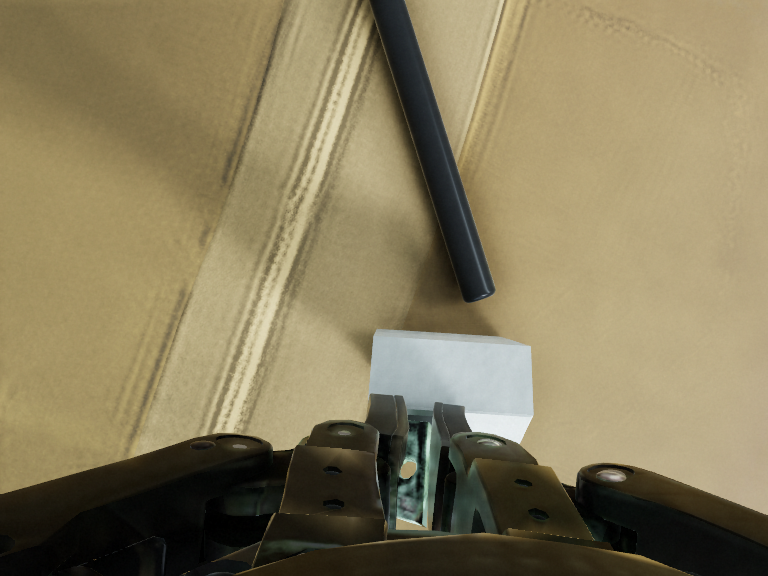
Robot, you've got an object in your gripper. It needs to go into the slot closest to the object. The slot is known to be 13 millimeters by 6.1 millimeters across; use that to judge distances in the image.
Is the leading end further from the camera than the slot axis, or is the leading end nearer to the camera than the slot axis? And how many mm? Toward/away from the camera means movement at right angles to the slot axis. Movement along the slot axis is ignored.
2.7 mm nearer
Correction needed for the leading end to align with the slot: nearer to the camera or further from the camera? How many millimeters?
2.7 mm further
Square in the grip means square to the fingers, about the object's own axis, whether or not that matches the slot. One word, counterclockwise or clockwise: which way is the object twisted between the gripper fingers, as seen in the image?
counterclockwise
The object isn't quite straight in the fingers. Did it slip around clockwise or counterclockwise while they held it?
It slipped around counterclockwise, 21 degrees.
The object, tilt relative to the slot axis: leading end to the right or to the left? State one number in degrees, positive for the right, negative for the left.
0
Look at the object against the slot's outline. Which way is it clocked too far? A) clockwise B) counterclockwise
B
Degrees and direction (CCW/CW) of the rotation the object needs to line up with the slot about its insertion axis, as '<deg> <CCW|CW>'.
20 CW
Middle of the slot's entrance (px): [410, 419]
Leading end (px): [411, 419]
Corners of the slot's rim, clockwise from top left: [384, 413], [437, 416], [435, 425], [383, 422]
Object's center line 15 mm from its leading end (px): [407, 480]
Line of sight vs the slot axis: 68°
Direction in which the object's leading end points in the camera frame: [0.07, -0.86, 0.50]
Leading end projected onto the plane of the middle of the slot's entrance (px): [411, 415]
